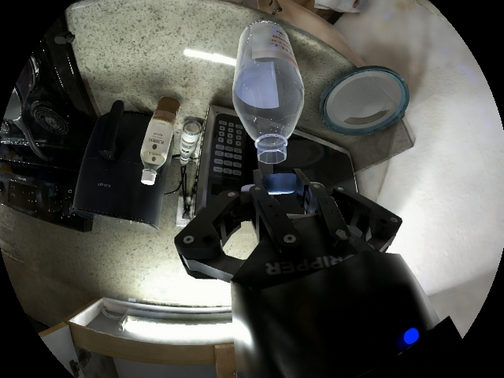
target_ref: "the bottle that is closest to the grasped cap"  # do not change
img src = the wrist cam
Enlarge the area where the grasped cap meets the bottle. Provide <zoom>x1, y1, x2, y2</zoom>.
<zoom>230, 120, 330, 220</zoom>
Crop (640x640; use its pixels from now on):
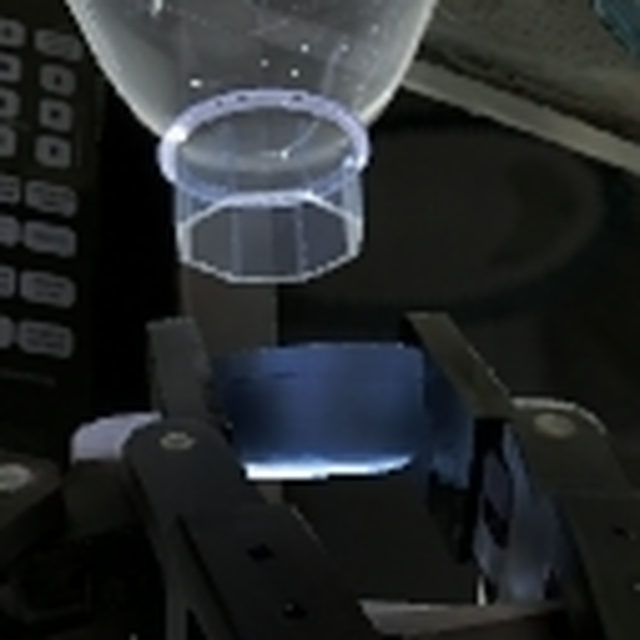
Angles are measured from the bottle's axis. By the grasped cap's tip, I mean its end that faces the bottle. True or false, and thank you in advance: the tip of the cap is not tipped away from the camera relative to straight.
True
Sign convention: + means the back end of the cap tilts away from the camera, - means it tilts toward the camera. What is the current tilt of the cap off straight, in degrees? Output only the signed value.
+15
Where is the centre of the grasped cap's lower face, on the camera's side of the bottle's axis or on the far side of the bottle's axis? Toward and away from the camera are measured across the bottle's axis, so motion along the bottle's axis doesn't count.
Far side
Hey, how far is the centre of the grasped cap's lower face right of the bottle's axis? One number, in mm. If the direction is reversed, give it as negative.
4.5
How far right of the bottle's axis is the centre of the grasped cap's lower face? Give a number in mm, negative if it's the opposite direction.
4.5
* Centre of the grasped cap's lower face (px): [307, 358]
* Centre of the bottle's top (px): [269, 241]
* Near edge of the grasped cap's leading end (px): [308, 341]
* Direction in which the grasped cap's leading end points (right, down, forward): [-0.05, -1.00, 0.06]
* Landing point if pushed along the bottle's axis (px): [303, 276]
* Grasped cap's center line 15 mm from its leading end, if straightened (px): [311, 458]
